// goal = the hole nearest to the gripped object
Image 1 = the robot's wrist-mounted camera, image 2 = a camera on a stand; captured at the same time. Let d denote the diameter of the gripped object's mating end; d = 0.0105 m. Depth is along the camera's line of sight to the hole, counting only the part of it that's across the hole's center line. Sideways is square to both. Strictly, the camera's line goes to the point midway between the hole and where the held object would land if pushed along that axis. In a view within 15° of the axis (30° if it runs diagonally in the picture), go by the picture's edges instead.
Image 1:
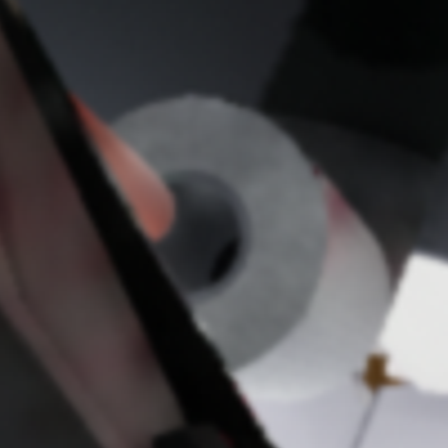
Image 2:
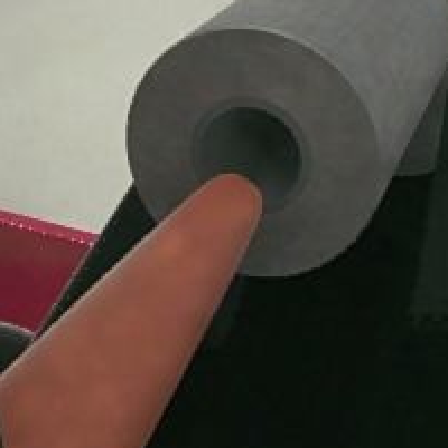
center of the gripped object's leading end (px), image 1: (146, 213)
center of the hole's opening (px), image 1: (184, 237)
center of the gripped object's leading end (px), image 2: (235, 197)
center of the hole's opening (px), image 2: (250, 156)
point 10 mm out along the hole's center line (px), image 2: (220, 191)
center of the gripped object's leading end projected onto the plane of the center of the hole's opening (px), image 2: (263, 164)
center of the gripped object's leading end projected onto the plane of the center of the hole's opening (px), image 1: (171, 228)
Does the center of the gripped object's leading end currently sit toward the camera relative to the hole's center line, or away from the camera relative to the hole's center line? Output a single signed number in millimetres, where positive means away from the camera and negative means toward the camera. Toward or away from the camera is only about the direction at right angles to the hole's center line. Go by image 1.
1.6
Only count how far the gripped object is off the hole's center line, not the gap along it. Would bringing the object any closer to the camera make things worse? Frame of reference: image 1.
No
